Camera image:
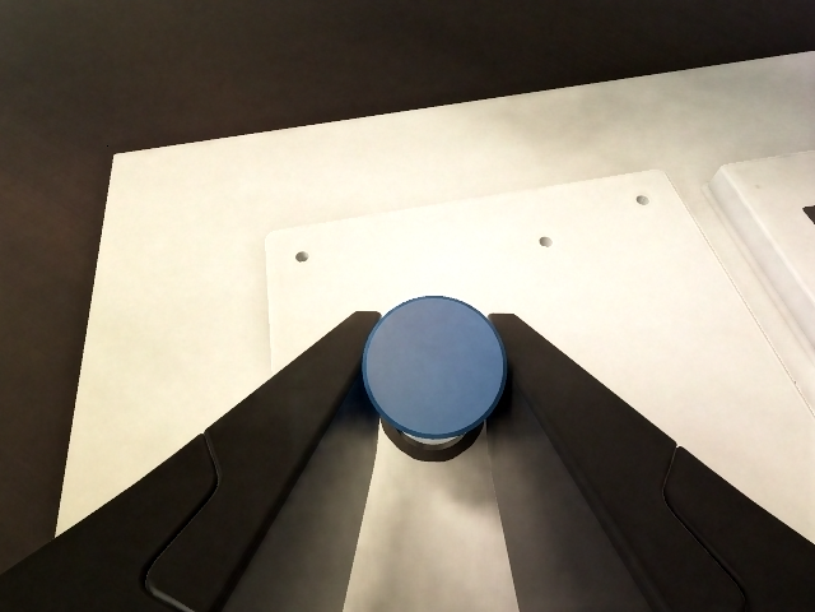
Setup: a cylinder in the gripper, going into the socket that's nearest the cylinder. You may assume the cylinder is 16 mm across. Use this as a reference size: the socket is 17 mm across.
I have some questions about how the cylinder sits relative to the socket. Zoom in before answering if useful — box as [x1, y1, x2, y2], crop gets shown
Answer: [280, 190, 620, 530]
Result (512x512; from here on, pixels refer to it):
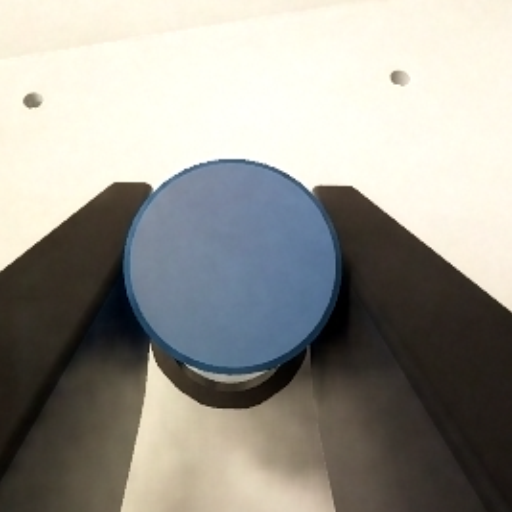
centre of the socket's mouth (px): (228, 329)
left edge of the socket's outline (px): (167, 325)
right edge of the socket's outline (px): (290, 333)
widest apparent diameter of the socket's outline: 123 px
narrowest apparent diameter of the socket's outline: 118 px
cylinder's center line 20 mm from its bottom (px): (230, 305)
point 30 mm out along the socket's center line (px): (233, 239)
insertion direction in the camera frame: [0.03, 0.50, 0.87]
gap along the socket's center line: 3.0 mm
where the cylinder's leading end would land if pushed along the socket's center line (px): (228, 328)
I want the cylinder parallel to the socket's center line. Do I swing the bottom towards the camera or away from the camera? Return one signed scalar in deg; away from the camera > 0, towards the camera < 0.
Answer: -14
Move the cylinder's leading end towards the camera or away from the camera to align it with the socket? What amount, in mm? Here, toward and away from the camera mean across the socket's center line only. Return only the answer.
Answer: 0.1 mm towards
